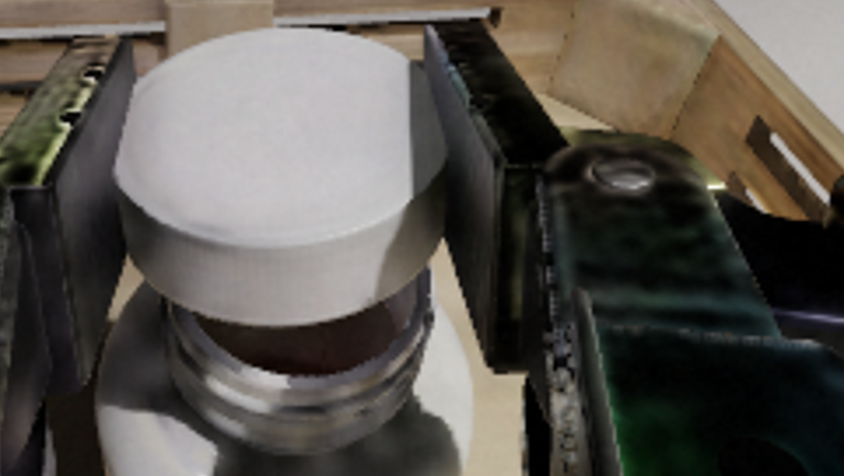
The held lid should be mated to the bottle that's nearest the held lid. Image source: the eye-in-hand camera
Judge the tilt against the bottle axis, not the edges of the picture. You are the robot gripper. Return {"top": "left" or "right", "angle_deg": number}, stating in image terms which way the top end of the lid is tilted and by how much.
{"top": "left", "angle_deg": 7}
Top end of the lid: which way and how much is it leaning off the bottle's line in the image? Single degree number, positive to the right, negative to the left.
-7°
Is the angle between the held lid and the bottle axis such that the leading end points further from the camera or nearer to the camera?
nearer
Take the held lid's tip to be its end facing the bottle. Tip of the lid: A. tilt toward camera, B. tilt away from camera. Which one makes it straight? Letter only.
B
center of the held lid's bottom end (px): (284,192)
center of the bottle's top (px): (300,262)
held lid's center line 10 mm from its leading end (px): (280,127)
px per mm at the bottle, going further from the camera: 6.3
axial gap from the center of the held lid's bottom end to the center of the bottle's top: 13.3 mm
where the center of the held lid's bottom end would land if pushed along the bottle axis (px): (278,260)
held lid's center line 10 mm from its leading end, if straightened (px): (290,133)
